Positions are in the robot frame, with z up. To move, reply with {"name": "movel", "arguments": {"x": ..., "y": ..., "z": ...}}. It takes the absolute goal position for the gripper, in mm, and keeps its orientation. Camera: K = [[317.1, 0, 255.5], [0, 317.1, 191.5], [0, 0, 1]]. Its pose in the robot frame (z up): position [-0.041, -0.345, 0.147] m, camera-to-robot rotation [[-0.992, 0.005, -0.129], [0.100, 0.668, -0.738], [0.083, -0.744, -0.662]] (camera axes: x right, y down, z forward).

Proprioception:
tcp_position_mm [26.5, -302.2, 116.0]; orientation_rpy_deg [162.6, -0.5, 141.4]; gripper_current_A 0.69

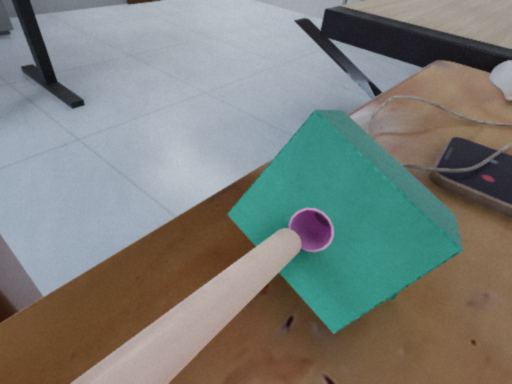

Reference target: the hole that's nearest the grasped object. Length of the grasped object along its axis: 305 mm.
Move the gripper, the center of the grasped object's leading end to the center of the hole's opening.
{"name": "movel", "arguments": {"x": 18.9, "y": -302.8, "z": 121.6}}

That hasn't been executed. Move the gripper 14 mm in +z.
{"name": "movel", "arguments": {"x": 26.5, "y": -302.2, "z": 130.0}}
